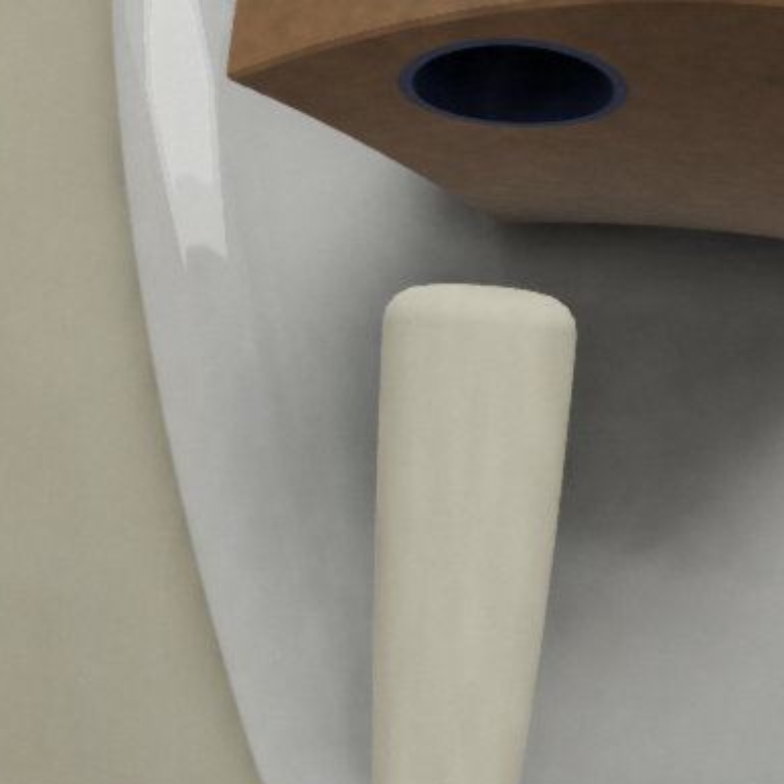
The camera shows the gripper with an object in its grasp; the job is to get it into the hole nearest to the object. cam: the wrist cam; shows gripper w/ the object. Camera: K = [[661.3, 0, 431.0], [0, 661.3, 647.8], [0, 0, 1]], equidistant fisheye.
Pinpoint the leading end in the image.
(481, 289)
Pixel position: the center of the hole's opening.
(512, 88)
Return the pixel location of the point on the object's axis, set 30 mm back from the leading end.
(456, 652)
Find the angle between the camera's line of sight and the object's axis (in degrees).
86°
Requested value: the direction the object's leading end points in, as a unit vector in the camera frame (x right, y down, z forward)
[0.05, -0.89, -0.45]
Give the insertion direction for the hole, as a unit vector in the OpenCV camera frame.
[0.05, -0.92, -0.38]
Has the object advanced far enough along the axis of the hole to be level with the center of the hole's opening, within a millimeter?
no
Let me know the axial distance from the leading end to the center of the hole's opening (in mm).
18.7 mm
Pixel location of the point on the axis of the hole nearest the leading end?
(503, 296)
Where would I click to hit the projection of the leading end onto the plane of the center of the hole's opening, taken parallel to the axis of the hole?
(491, 72)
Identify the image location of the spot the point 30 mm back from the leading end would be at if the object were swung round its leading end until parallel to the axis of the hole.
(458, 664)
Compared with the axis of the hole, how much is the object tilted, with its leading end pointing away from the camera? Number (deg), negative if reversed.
-4
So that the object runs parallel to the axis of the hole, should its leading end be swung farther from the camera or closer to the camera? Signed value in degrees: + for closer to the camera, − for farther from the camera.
-4
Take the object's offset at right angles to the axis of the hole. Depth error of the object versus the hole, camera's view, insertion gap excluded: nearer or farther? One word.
nearer
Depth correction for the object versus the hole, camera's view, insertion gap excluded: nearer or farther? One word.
farther
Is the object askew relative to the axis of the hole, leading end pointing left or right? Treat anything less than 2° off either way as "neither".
neither
